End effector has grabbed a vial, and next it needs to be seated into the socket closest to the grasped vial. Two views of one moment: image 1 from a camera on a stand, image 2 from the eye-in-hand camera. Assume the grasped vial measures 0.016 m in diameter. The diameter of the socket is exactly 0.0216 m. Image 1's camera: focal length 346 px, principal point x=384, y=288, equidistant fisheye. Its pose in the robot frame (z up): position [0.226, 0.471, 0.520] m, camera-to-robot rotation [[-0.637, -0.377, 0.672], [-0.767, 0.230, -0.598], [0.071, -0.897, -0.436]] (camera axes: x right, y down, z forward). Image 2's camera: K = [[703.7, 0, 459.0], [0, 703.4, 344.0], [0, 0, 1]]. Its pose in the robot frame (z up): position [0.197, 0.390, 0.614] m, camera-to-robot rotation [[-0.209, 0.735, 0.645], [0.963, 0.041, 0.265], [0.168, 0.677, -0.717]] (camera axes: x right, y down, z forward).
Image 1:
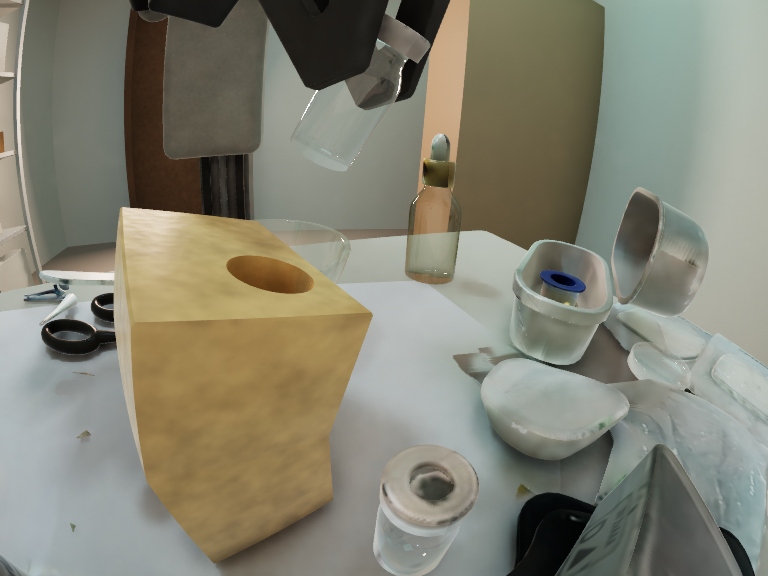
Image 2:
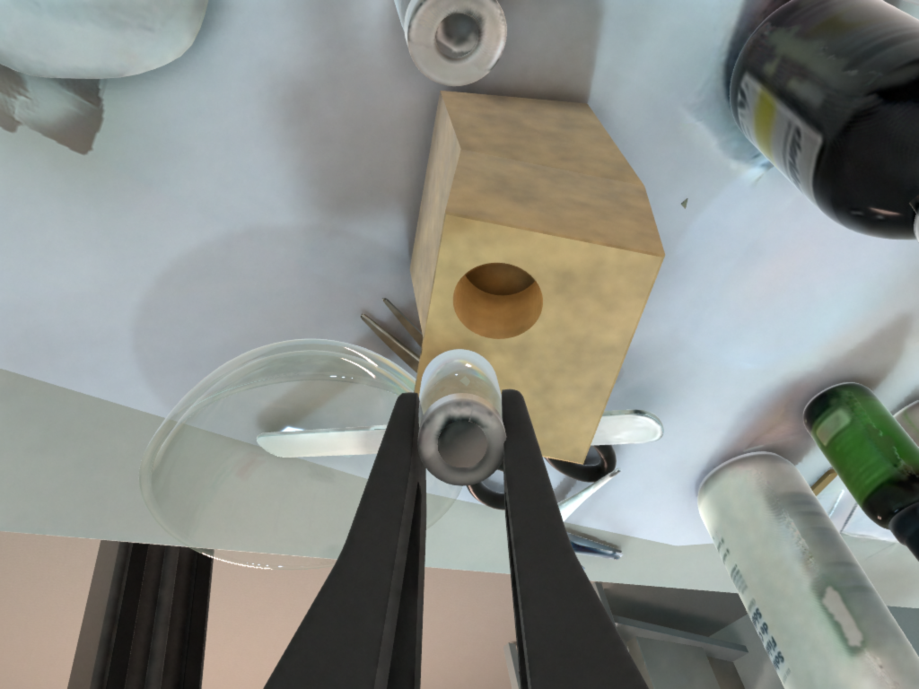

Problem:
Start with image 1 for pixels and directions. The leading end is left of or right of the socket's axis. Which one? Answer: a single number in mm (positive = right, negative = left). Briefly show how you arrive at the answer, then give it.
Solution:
Leading end at x=320, y=151, socket at x=270, y=272
Gap along the axis ≈ 30.0 mm
Pushed straight in, it lands at x=286, y=268
Its miss has a component of 13.7 px right
Scale that way ≈ 4.05 px/mm
Offset = 13.7 / 4.05 = 3.4 mm
Final answer: 3.4
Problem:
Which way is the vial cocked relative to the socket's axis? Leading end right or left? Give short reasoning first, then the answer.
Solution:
Leading end at x=320, y=151
30 mm back along its center line: x=391, y=41
If it were straight, that would be at x=363, y=38
The difference has a component of 24.8 px right
At about 4.46 px/mm, that's 24.8 / 4.46 = 5.6 mm
Its tail end leans asin(5.6 / 30) = 11° that way, so its leading end points left
Final answer: left
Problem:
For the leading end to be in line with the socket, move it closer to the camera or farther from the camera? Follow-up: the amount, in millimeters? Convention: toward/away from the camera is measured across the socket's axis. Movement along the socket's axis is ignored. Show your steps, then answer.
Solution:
Image 1: leading end at x=320, y=151, socket at x=270, y=272
Image 2: leading end at x=459, y=386, socket at x=497, y=302
Let g be the gap along the axis, d the offset away from image 1's camera, and s the offset to the right in image 1
s ≈ 3.4 mm
In image 1 it looks 30.2 mm out along the axis: 0.94 g + 0.35 d - 0.01 s = 30.2
In image 2 it looks -6.3 mm across the axis (right is positive): -0.62 d - 0.78 s = -6.3
Solving: g = 30.0 mm, d = 5.9 mm
Final answer: 5.9 mm closer
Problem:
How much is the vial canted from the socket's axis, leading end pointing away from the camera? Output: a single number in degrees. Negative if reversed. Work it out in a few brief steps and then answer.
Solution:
If it were straight, the vial would be seen about 91° from end-on
It's seen about 70° from end-on
Its tail end leans 91 - 70 = 21° closer to the camera, so its leading end points farther from the camera
Final answer: 21
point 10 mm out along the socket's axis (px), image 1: x=281, y=232
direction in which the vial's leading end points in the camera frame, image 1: [-0.54, 0.64, 0.55]
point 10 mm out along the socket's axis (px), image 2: x=495, y=325
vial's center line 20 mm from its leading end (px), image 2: x=460, y=417
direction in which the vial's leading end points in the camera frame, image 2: [-0.01, -0.22, 0.98]
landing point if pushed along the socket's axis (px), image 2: x=470, y=308
